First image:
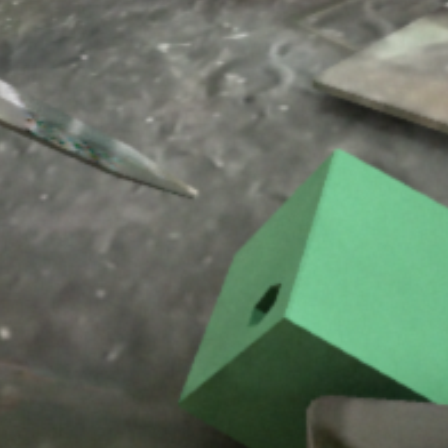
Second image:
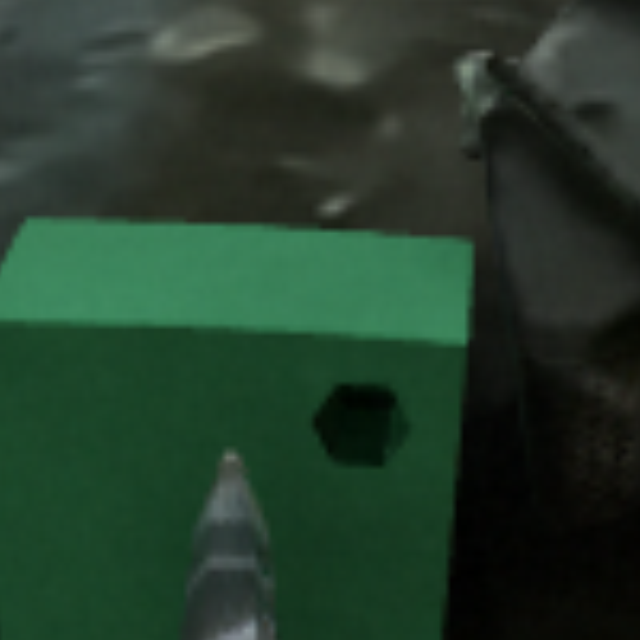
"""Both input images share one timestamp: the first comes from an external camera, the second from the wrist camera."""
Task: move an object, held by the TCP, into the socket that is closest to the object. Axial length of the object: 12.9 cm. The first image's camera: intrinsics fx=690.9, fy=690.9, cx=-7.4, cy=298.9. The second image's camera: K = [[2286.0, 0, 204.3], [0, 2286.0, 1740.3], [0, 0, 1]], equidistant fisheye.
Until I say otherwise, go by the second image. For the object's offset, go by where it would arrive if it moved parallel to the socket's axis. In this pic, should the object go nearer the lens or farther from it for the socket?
Farther

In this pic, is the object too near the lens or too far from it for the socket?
Too near

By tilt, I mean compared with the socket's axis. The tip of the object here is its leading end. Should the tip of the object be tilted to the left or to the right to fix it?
The tip should be tilted to the right.

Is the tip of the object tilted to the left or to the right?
The tip is tilted to the left.

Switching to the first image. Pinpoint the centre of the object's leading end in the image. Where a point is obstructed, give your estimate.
x=195, y=195

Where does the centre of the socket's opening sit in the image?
x=264, y=305

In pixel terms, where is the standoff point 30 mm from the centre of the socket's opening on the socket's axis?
x=83, y=203

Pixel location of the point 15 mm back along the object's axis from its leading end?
x=104, y=153

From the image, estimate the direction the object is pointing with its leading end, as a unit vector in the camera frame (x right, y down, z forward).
[0.91, 0.43, -0.01]

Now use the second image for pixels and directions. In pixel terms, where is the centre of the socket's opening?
x=361, y=425

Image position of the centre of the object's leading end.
x=230, y=458

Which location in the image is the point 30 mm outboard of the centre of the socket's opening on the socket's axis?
x=337, y=604

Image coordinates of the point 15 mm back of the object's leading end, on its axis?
x=231, y=554

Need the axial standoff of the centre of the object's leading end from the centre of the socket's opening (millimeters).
16

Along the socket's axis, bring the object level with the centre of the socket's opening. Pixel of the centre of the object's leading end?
x=251, y=372

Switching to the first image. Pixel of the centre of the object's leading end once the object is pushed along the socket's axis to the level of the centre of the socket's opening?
x=293, y=250

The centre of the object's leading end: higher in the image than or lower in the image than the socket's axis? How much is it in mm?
9 mm higher

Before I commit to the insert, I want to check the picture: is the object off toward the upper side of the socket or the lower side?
It's off toward the upper side in the picture.

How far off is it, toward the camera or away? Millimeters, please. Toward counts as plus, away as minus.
-3 mm

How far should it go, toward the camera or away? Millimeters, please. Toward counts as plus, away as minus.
+3 mm
